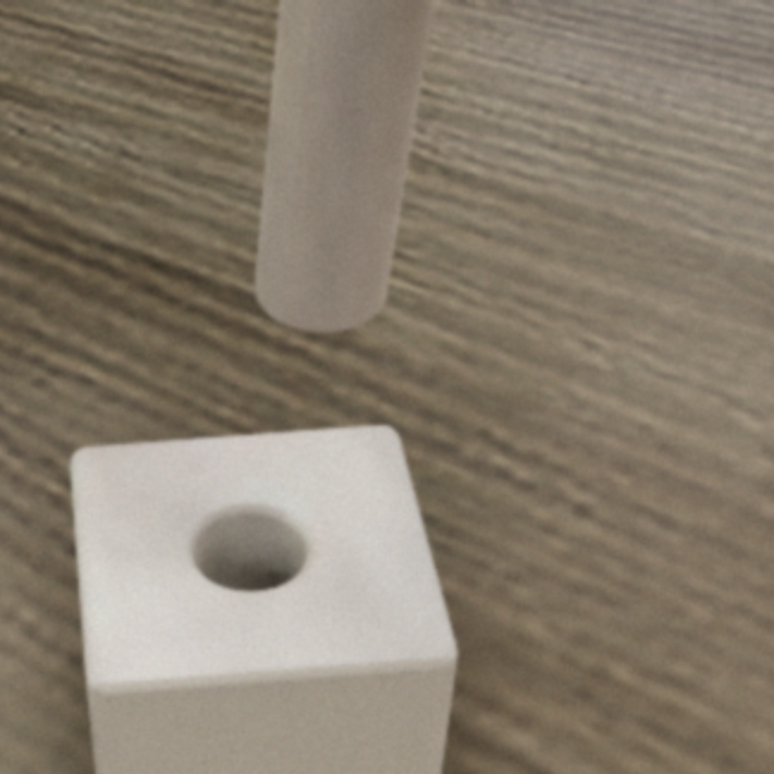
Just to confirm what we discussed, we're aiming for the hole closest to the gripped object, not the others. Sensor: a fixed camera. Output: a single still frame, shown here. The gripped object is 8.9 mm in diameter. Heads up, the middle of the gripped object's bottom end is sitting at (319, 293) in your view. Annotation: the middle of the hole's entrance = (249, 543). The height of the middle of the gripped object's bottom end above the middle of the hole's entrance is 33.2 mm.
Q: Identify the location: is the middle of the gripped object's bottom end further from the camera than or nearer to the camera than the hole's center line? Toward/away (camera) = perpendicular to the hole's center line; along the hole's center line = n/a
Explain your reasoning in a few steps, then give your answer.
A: Lower end at (319, 293), hole at (249, 543)
Gap along the axis ≈ 33.2 mm
Pushed straight in, it lands at (306, 610)
Its miss has a component of 65.5 px nearer to the camera
Scale that way ≈ 8.69 px/mm
Offset = 65.5 / 8.69 = 7.5 mm
Answer: nearer

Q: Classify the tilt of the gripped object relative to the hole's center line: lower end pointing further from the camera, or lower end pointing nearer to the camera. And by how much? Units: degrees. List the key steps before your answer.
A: Lower end at (319, 293)
20 mm back along its center line: (351, 37)
If it were straight, that would be at (330, 32)
The difference has a component of 5.1 px nearer to the camera
At about 8.54 px/mm, that's 5.1 / 8.54 = 0.6 mm
Its upper end leans asin(0.6 / 20) = 2° that way, so its lower end points further from the camera
Answer: further, 2 deg

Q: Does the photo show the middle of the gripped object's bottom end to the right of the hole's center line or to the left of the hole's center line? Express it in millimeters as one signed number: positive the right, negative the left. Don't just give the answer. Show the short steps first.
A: Lower end at (319, 293), hole at (249, 543)
Gap along the axis ≈ 33.2 mm
Pushed straight in, it lands at (306, 610)
Its miss has a component of 58.4 px to the right
Scale that way ≈ 12.02 px/mm
Offset = 58.4 / 12.02 = 4.9 mm
Answer: 4.9

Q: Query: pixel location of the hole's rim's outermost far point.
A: (251, 500)

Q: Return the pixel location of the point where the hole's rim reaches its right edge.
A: (310, 544)

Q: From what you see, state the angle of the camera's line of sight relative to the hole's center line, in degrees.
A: 44 deg

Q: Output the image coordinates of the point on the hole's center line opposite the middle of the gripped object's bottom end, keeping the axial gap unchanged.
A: (251, 229)

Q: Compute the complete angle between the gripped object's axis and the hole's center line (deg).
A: 4 deg
